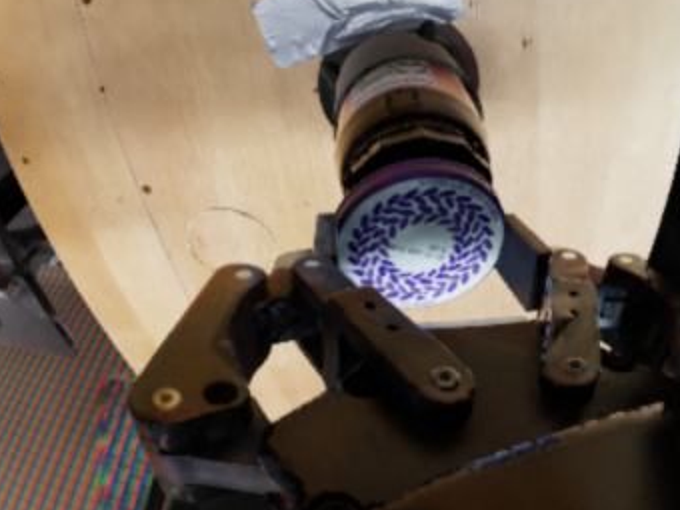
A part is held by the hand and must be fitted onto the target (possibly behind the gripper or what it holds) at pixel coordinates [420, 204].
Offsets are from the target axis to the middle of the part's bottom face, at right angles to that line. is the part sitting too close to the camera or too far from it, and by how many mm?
too far from the camera, 5.9 mm
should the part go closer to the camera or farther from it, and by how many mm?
closer to the camera, 5.9 mm
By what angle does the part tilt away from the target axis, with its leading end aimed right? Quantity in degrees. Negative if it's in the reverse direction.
-4.2
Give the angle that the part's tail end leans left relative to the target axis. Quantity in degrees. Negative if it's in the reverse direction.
-4.2
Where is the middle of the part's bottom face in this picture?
(418, 234)
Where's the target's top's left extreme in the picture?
(345, 215)
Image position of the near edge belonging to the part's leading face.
(406, 159)
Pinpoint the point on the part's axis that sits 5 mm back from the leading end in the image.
(420, 243)
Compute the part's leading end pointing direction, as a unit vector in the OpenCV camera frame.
[-0.02, -0.49, 0.87]
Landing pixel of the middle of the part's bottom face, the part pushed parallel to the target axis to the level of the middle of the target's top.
(415, 217)
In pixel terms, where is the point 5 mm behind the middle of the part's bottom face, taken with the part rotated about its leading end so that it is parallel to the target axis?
(419, 243)
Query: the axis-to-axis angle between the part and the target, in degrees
4.2 deg
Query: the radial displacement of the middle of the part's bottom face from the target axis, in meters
0.0064 m
